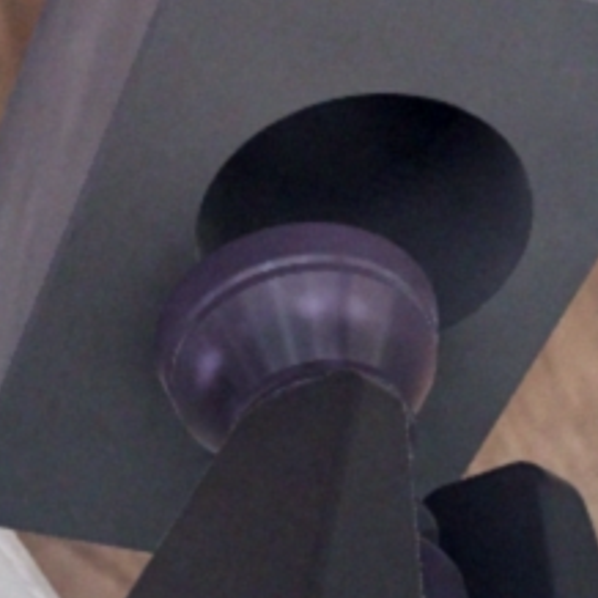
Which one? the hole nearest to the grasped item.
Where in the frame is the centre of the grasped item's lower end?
[295, 333]
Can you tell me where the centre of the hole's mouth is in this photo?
[365, 230]
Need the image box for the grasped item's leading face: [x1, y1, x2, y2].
[153, 219, 435, 437]
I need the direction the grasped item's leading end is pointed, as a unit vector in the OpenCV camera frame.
[-0.14, -0.54, 0.83]
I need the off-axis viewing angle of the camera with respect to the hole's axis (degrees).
42
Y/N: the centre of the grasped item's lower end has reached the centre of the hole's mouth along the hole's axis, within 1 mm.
yes
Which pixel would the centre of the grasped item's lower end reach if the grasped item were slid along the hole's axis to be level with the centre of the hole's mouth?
[294, 325]
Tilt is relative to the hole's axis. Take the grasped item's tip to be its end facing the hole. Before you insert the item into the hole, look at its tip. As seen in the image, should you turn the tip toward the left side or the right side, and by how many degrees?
The right side, 3 degrees
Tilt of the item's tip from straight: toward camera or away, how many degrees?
Away, 2°
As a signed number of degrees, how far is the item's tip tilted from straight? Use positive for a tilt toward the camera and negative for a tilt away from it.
-2°
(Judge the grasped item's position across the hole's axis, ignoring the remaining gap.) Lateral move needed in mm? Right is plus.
6.0 mm
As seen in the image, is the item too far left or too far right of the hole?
Too far left
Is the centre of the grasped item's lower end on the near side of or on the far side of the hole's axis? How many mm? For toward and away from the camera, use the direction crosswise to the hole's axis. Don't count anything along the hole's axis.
7.4 mm to the far side
